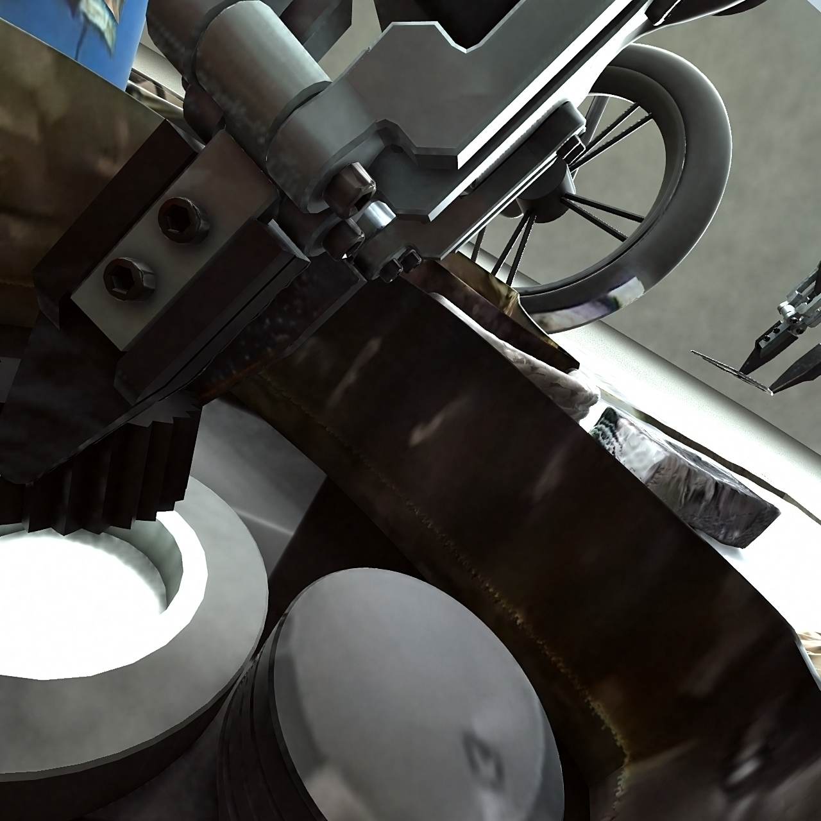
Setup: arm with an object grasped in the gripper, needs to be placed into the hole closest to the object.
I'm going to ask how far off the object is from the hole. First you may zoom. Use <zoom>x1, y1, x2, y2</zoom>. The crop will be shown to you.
<zoom>0, 300, 470, 770</zoom>
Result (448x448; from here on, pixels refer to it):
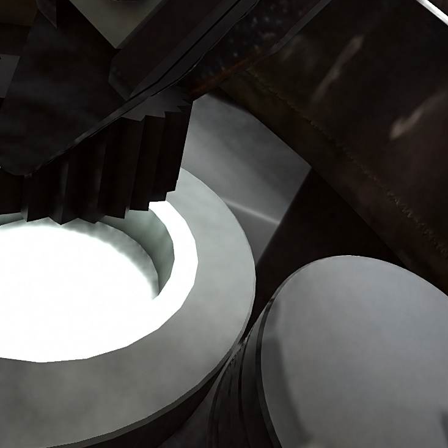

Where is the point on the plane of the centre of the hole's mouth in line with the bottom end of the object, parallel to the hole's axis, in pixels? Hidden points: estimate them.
(57, 231)

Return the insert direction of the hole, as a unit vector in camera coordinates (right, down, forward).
[-0.49, 0.80, 0.35]

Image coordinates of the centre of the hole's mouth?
(73, 246)

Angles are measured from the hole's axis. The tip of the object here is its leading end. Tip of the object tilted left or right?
Right

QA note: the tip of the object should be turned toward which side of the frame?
Left

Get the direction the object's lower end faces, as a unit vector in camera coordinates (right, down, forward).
[-0.28, 0.92, 0.25]

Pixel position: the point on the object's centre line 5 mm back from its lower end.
(81, 151)

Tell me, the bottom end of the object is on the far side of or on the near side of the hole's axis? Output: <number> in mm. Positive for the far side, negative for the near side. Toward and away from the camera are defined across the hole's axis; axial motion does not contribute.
+3.7

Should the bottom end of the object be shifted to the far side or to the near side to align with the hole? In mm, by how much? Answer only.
3.7 mm to the near side

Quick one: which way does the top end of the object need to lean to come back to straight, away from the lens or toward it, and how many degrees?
Toward the lens, 11°

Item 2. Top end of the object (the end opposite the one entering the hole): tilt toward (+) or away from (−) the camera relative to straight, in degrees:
-11°

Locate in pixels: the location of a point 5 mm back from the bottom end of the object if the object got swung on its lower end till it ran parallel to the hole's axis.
(84, 155)

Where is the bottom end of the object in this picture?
(78, 173)

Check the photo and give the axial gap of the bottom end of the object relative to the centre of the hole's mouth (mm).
17.5

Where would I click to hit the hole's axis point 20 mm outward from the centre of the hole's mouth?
(98, 179)

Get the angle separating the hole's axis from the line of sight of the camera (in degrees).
43

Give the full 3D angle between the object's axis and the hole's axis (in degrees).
15
